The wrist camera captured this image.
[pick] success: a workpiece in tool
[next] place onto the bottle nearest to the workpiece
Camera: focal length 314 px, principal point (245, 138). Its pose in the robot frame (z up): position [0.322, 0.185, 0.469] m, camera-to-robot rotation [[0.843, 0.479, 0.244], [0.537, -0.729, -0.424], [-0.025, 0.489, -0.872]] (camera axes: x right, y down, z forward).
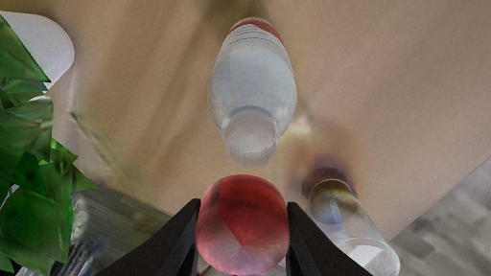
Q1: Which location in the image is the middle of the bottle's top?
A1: (250, 147)
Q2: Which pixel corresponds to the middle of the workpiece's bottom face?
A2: (243, 210)
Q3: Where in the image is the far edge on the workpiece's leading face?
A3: (242, 241)
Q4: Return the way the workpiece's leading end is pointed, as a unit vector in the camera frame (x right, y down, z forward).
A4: [0.02, -0.48, 0.88]
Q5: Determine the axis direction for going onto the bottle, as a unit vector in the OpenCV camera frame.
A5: [0.03, -0.49, 0.87]
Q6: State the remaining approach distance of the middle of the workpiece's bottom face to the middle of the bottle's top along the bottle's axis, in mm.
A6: 44 mm
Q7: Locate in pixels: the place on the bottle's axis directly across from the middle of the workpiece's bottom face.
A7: (248, 208)
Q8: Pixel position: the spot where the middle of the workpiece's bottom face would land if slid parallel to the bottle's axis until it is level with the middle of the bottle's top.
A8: (246, 148)
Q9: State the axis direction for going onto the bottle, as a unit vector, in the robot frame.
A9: [0.00, 0.00, -1.00]
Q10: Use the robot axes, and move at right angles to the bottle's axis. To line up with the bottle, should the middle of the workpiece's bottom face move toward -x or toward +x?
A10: +x
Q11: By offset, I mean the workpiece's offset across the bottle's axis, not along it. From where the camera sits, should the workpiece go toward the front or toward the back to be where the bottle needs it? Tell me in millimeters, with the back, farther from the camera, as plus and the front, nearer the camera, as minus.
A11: -1 mm
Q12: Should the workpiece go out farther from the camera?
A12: No
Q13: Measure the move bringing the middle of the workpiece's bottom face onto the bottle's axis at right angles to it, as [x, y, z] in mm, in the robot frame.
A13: [1.1, 1.8, 0.0]
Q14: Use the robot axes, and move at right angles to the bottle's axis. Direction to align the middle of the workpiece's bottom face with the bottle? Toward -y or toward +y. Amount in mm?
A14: +y, 2 mm
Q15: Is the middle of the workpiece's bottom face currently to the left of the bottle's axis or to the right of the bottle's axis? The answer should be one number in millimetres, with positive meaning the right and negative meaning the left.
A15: -2
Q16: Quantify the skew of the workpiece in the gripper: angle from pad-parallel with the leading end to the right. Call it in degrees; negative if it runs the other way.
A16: -1
